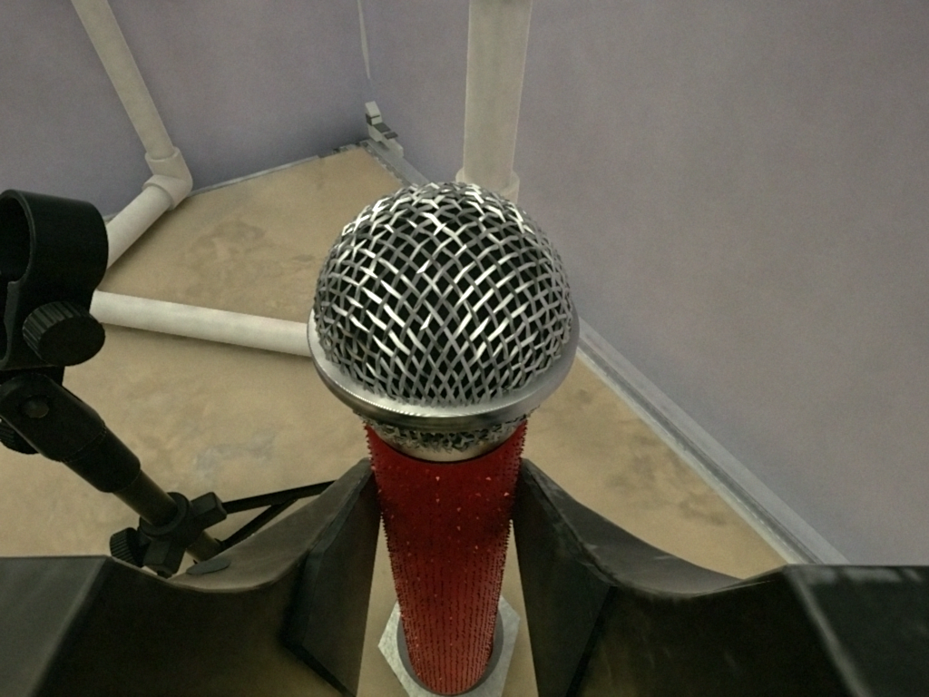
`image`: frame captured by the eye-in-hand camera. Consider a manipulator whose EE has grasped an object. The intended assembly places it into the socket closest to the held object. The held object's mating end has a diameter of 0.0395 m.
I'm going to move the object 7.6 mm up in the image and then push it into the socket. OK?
No. Swing the object's top 6° down in the image, pivoting on its bottom. Then make that move, and guide it straight in.
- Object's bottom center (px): (449, 648)
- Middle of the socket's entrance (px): (450, 631)
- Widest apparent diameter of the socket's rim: 102 px
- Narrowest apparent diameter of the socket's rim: 89 px
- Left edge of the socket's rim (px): (405, 631)
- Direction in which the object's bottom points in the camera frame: [-0.02, 0.73, 0.69]
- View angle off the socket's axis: 11°
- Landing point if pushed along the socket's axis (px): (449, 649)
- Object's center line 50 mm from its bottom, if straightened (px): (448, 624)
